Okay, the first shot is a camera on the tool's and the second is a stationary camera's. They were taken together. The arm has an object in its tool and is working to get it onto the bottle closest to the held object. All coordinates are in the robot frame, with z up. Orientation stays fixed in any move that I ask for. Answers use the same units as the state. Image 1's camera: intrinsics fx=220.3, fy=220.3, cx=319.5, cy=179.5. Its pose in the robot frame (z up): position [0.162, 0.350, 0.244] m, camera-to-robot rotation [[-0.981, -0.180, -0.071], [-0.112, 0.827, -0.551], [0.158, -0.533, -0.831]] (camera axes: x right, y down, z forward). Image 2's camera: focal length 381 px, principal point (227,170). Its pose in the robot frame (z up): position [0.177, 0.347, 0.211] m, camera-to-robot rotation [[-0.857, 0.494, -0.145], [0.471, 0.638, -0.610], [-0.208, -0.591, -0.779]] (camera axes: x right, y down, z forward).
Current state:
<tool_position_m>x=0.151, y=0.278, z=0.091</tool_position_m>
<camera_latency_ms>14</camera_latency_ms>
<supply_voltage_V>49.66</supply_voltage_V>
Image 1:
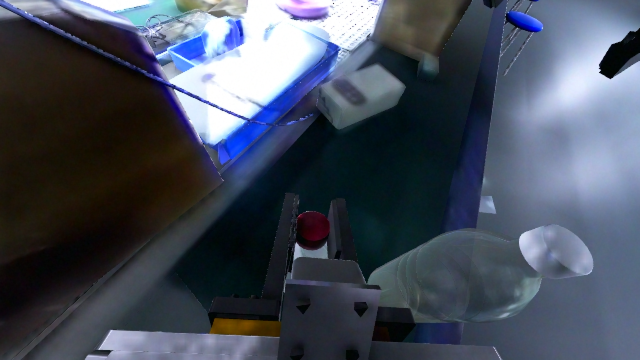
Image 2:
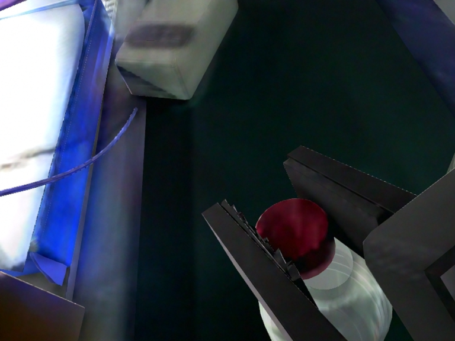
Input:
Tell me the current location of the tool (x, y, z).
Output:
x=0.151, y=0.278, z=0.091
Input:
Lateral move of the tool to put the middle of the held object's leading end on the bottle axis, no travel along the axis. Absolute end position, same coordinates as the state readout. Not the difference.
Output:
x=0.145, y=0.282, z=0.091
